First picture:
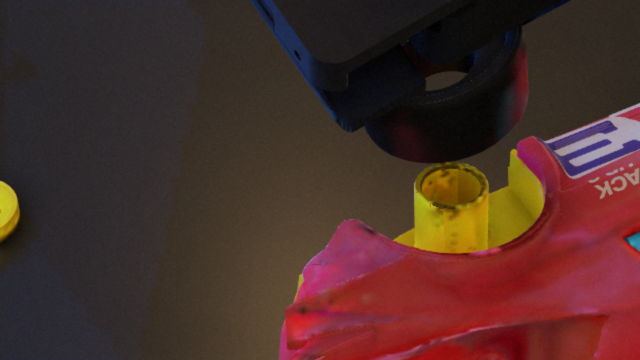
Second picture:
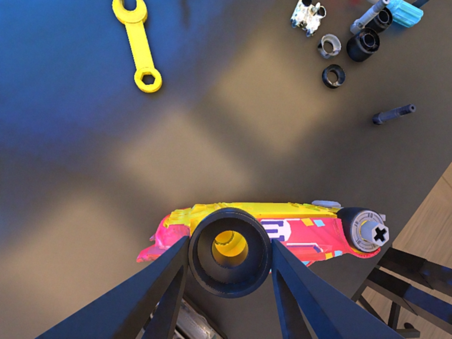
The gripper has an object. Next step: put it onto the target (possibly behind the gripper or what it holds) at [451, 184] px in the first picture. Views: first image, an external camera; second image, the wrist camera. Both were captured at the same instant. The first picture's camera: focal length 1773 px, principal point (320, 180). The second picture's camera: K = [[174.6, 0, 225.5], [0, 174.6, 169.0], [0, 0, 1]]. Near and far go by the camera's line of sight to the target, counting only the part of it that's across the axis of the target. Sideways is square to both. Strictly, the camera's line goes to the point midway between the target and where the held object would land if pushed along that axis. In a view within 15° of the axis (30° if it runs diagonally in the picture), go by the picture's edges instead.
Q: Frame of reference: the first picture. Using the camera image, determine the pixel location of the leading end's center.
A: (445, 101)
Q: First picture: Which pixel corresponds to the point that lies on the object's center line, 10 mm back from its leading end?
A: (438, 74)
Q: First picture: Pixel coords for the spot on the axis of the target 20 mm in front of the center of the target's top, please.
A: (451, 126)
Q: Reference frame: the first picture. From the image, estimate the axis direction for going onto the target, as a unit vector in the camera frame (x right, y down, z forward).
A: [0.05, 0.76, 0.65]
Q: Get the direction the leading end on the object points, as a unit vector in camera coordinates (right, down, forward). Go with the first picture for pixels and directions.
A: [0.23, 0.66, 0.72]
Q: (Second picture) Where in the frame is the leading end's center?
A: (230, 240)
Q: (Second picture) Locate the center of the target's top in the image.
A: (223, 233)
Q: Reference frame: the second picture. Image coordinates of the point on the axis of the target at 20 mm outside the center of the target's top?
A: (228, 241)
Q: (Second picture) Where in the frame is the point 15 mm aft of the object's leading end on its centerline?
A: (229, 248)
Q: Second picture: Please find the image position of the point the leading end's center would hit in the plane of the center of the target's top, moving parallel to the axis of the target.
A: (223, 229)
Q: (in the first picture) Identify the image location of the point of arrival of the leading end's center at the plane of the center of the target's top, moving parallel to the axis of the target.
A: (445, 178)
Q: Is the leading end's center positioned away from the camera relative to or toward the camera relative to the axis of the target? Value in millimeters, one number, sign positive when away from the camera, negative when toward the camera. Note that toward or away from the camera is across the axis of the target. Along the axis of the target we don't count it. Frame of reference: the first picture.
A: +2.8
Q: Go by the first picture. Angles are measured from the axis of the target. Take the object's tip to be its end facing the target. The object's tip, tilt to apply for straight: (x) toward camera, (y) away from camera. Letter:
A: x
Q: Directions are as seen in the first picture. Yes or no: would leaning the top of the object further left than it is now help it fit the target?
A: no
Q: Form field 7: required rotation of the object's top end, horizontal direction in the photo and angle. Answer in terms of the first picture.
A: Right, 10°
